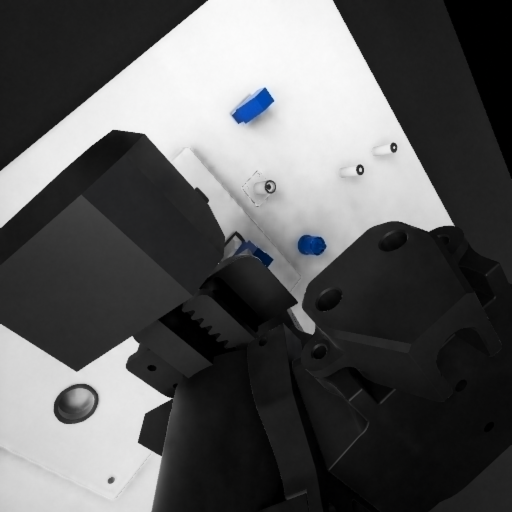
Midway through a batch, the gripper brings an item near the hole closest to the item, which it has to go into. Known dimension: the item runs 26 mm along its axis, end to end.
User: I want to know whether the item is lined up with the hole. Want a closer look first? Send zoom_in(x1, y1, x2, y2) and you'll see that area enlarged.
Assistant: zoom_in(180, 180, 280, 280)
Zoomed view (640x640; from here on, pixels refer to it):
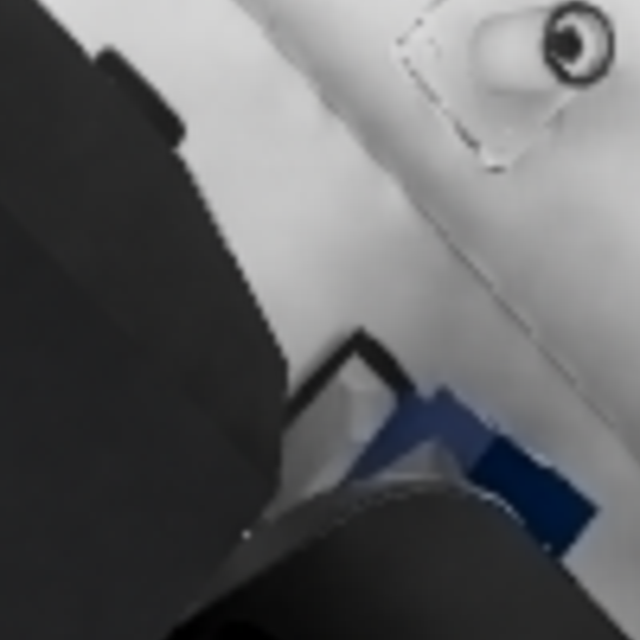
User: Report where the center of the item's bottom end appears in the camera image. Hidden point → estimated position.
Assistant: (391, 478)
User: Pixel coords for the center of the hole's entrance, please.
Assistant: (329, 453)
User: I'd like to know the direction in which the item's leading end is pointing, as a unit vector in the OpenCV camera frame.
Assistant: [-0.33, -0.30, 0.90]
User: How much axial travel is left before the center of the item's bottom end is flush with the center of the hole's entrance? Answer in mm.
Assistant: 6.1 mm
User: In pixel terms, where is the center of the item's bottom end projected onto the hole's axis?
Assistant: (357, 458)
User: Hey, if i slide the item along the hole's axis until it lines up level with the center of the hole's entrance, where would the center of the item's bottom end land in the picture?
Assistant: (363, 472)
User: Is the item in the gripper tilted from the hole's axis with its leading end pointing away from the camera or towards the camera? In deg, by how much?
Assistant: Away, 7°
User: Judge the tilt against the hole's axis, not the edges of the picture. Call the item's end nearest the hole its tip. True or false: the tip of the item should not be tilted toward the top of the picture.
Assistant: True
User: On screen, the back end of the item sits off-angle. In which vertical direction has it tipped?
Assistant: Down
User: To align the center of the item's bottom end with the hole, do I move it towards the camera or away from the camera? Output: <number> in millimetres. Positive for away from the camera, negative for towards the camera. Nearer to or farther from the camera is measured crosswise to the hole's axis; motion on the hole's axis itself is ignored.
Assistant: -4.0
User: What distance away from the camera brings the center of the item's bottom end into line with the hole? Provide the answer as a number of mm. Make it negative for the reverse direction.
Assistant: -4.0
